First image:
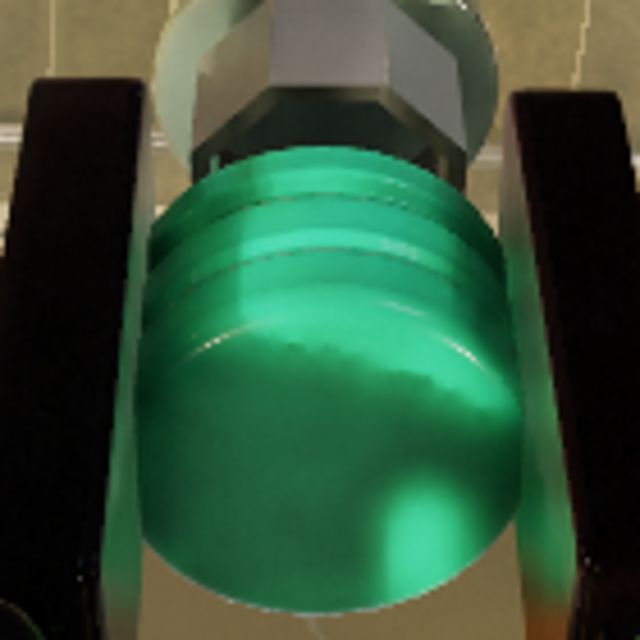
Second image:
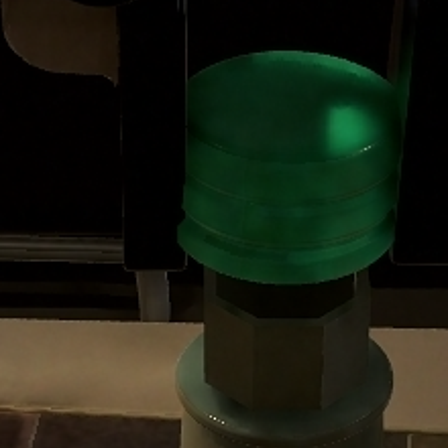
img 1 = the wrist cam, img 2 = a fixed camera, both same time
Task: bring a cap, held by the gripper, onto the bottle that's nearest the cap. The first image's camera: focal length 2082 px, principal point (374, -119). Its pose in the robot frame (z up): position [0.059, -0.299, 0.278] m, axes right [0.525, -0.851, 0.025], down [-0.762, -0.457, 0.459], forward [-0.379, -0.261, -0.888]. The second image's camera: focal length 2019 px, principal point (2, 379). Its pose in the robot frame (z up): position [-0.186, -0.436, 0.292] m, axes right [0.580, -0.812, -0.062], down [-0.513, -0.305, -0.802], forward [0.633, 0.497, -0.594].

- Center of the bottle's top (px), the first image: (327, 201)
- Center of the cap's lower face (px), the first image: (318, 302)
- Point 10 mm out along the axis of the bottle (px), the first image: (328, 294)
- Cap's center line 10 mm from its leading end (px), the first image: (322, 408)
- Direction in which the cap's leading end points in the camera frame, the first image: [-0.05, -0.47, 0.88]
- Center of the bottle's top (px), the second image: (285, 279)
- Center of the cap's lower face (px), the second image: (282, 222)
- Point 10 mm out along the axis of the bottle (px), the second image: (287, 205)
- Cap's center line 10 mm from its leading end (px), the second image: (286, 145)
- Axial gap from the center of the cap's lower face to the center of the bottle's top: 8.8 mm
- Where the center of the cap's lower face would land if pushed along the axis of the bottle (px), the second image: (280, 287)
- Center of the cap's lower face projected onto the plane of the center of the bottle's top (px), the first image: (318, 221)
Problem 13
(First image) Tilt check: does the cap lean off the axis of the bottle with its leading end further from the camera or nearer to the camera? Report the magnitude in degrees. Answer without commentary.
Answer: Nearer, 1 deg
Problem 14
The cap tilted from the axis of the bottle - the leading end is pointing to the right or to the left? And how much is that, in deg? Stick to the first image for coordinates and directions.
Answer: Left, 1 deg
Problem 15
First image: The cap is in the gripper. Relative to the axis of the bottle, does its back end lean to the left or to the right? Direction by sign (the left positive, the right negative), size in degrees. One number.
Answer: -1
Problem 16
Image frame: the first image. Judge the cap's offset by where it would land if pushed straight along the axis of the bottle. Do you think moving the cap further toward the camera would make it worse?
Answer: No
